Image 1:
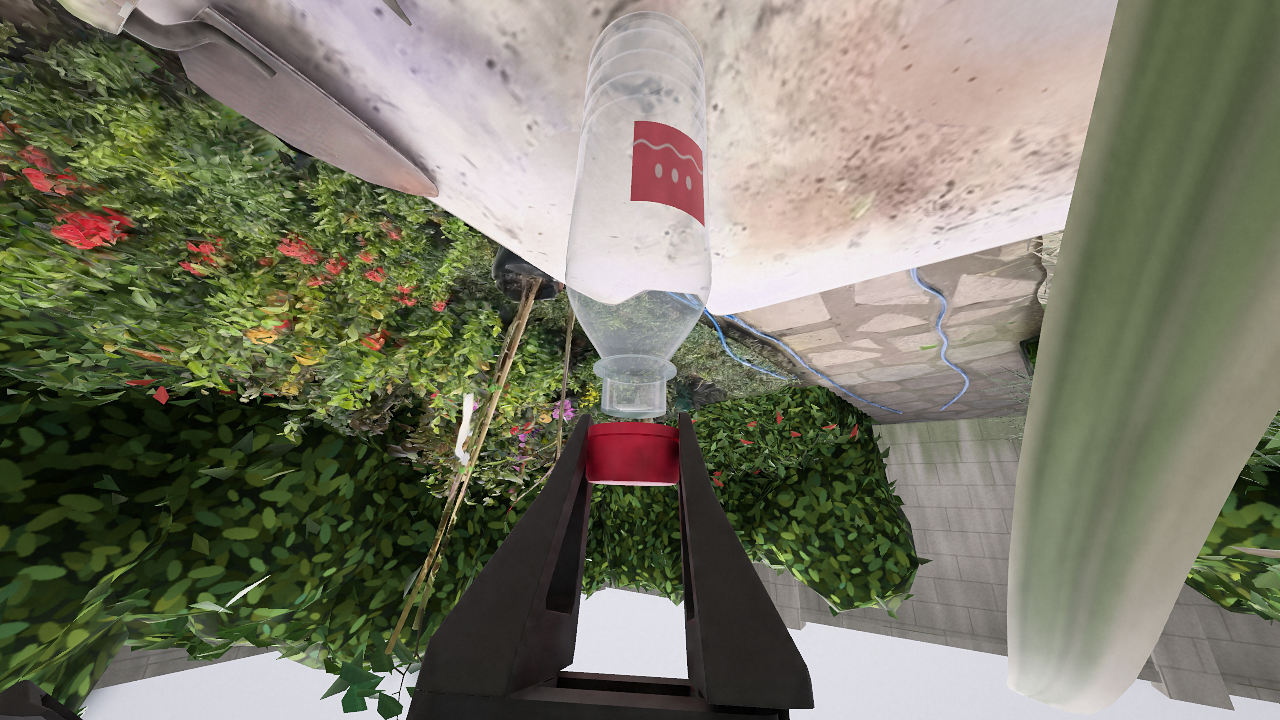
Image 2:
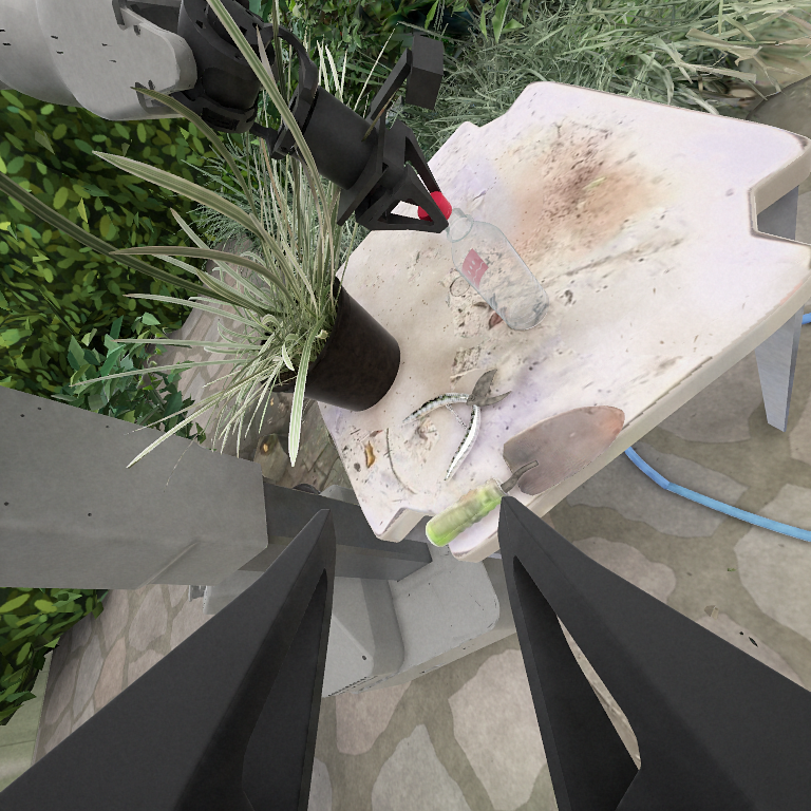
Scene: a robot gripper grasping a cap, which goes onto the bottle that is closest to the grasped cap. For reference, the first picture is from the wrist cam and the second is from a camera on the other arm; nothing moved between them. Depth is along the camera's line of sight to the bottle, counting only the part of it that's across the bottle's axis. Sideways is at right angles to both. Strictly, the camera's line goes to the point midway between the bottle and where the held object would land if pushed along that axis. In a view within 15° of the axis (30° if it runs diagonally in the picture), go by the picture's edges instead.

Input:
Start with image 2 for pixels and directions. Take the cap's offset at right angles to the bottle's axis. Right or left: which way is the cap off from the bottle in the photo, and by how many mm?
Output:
Left, 7.8 mm
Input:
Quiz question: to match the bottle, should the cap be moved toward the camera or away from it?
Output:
Toward it
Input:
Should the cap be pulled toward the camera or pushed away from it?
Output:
pulled
